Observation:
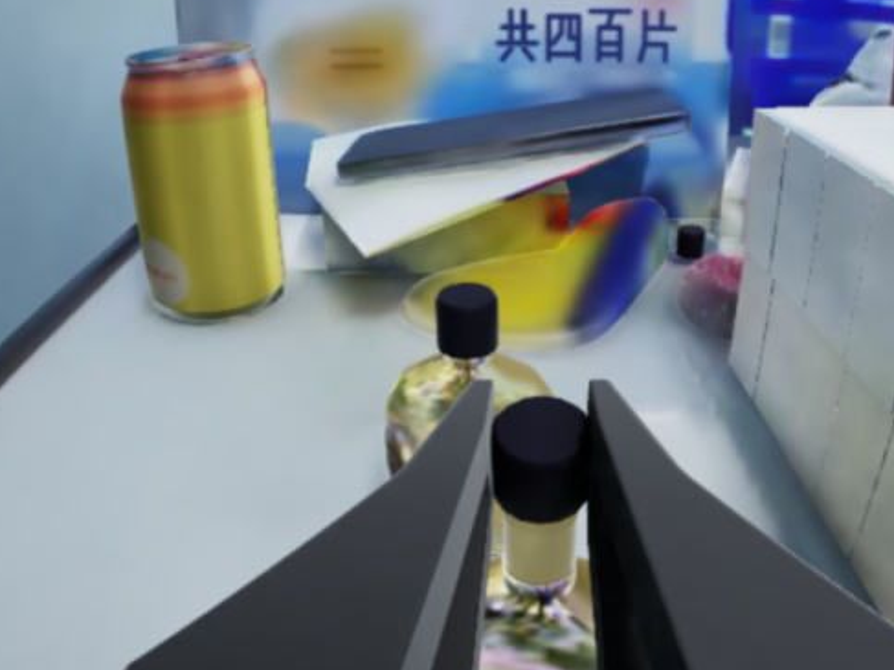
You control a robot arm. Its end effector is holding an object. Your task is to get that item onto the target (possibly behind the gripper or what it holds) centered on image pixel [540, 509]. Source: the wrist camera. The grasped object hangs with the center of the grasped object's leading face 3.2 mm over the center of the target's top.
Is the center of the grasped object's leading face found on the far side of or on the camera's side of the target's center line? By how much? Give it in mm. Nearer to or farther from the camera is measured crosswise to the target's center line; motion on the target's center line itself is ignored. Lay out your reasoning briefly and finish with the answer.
Bottom at [541, 487], target at [540, 509]
Gap along the axis ≈ 3.2 mm
Pushed straight on, it lands at [541, 501]
Its miss has a component of 8.0 px away from the camera
Scale that way ≈ 4.19 px/mm
Offset = 8.0 / 4.19 = 1.9 mm
Final answer: far side, 1.9 mm
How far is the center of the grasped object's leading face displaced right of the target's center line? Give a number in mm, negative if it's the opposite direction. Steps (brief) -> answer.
Bottom at [541, 487], target at [540, 509]
Gap along the axis ≈ 3.2 mm
Pushed straight on, it lands at [541, 501]
Its miss has a component of 0.3 px right
Scale that way ≈ 6.46 px/mm
Offset = 0.3 / 6.46 = 0.0 mm
Final answer: 0.0
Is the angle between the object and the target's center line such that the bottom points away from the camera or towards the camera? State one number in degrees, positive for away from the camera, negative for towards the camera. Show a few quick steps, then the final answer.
If it were straight, the object would be seen about 49° from end-on
It's seen about 38° from end-on
Its back end leans 49 - 38 = 11° towards the camera, so its bottom points away from the camera
Final answer: 11
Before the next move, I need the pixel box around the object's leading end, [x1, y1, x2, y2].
[492, 450, 590, 526]
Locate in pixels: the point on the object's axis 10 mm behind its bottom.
[542, 445]
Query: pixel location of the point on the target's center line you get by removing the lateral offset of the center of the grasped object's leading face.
[540, 494]
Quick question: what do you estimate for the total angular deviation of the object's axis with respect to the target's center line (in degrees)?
11°
